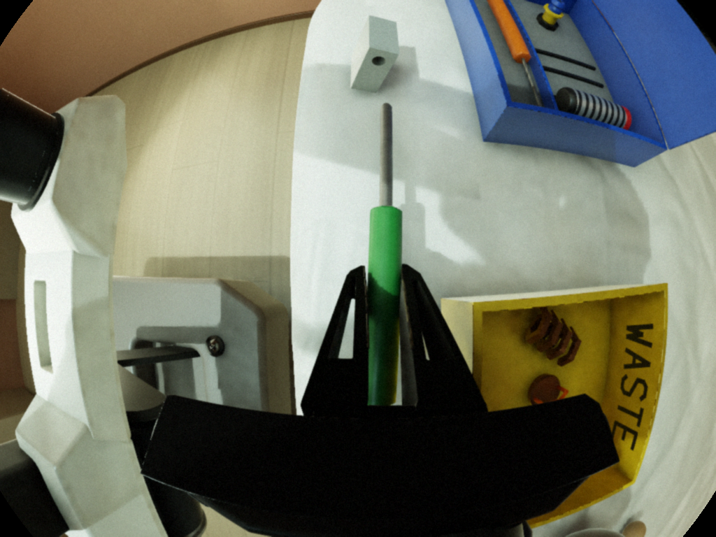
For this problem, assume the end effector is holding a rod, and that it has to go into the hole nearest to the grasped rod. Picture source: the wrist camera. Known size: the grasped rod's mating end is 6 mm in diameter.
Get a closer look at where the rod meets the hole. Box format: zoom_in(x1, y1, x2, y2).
zoom_in(320, 30, 450, 160)
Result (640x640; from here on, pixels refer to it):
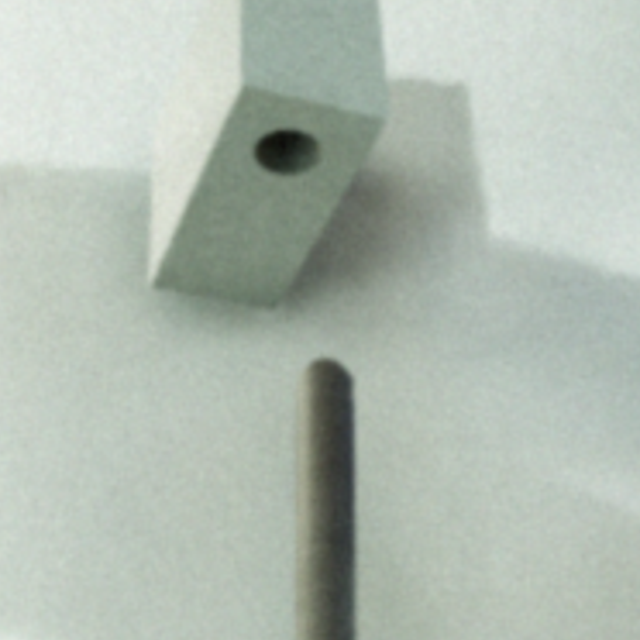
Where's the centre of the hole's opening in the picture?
(288, 152)
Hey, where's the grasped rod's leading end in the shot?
(325, 368)
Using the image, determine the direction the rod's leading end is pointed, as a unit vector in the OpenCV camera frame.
[0.04, -0.99, 0.13]
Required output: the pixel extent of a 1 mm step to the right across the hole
8.5
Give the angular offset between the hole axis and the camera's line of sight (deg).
45
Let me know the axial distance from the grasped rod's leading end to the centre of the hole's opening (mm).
34.3
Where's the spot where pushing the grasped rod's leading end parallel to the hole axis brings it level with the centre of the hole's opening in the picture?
(315, 152)
